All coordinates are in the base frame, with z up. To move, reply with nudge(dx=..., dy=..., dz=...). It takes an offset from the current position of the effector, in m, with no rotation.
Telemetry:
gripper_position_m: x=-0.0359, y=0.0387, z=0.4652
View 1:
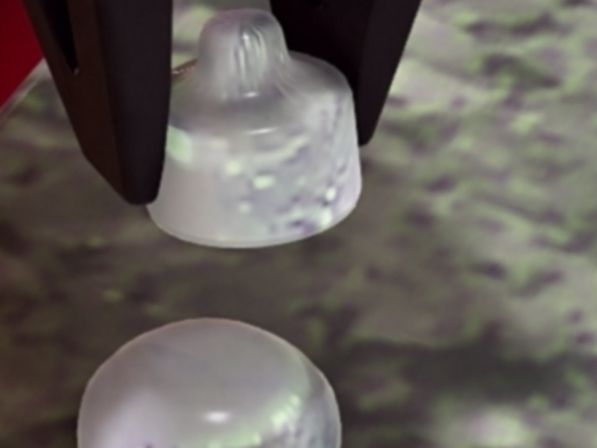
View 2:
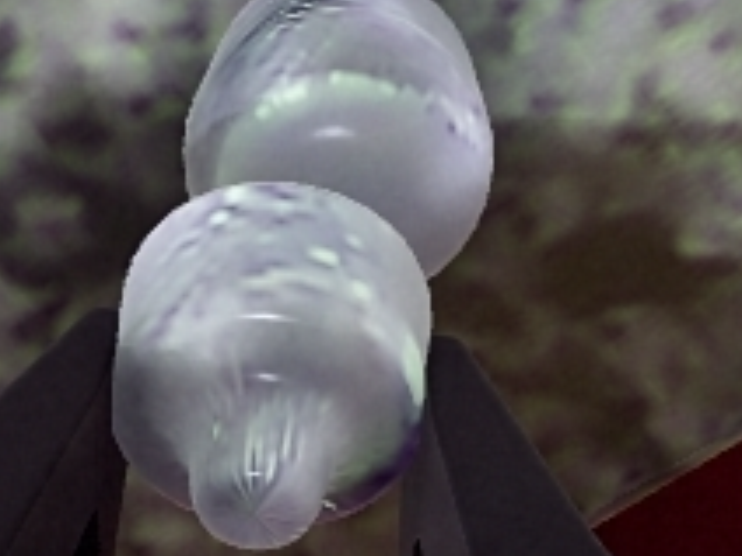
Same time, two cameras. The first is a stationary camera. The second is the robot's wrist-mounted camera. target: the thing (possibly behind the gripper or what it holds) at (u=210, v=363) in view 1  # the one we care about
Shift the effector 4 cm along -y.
nudge(dx=0.0000, dy=-0.0400, dz=0.0000)

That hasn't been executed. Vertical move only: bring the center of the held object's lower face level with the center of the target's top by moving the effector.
nudge(dx=0.0000, dy=0.0000, dz=-0.0232)
